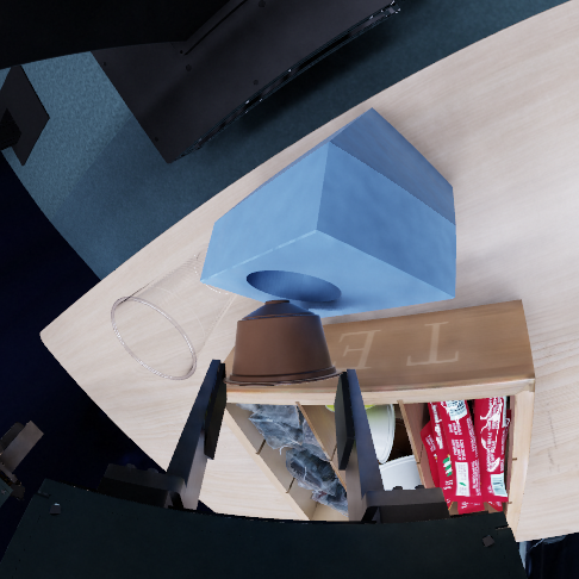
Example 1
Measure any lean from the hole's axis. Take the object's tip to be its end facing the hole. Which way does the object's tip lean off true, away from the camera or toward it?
Toward

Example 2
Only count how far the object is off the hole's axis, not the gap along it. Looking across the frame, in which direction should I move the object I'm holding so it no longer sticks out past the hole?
To the right.

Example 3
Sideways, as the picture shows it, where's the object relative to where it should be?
Too far left

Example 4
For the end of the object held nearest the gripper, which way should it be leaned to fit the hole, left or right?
left
